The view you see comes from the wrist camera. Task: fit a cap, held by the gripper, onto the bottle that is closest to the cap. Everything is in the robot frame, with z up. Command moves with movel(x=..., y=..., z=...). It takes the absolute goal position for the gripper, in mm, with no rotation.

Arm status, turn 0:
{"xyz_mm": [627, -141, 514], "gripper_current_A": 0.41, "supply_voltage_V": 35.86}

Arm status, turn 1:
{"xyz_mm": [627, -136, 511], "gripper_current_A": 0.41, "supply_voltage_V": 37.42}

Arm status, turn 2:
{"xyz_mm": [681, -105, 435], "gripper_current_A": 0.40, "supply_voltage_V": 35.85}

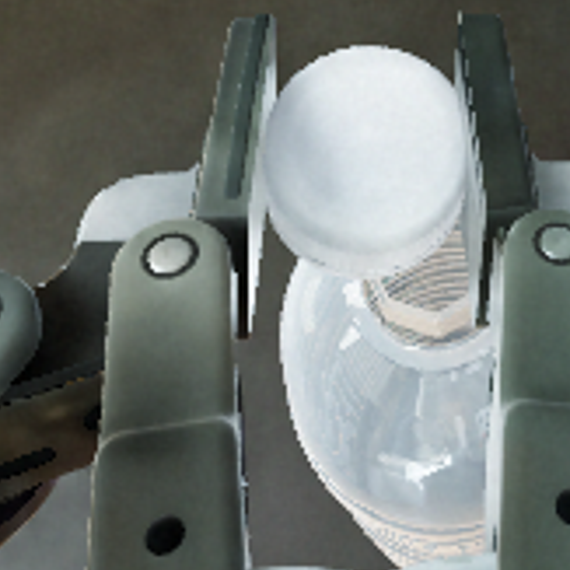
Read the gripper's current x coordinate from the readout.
681 mm
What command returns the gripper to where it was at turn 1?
movel(x=627, y=-136, z=511)
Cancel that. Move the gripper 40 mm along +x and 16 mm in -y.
movel(x=721, y=-121, z=435)
